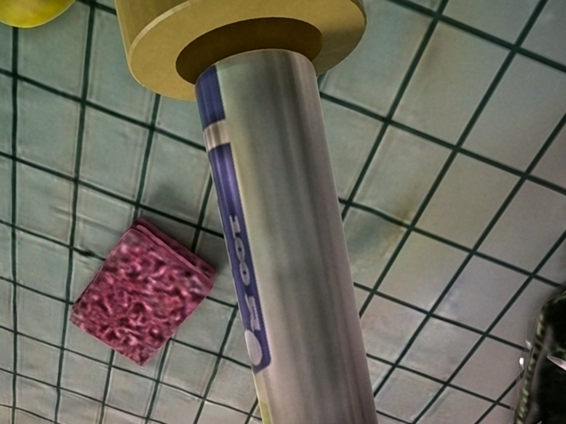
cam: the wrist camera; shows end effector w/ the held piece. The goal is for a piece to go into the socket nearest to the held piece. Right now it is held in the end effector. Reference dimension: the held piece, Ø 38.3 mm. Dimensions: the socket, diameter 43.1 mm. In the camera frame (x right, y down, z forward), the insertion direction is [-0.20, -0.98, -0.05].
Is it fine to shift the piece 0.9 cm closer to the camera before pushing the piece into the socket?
Yes. It's already straight, so go ahead.
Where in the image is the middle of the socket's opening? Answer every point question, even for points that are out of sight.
(250, 59)
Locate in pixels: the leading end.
(253, 73)
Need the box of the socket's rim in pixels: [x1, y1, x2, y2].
[175, 17, 323, 89]
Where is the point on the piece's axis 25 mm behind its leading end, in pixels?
(268, 151)
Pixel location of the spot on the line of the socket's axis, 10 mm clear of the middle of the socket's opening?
(257, 93)
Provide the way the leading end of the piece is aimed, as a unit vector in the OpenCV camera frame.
[-0.19, -0.98, -0.06]
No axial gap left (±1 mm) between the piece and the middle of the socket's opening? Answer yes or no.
yes
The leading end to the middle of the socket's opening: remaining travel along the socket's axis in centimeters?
0.0 cm
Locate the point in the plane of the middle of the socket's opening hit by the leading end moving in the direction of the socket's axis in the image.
(252, 71)
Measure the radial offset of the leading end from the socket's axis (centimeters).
0.9
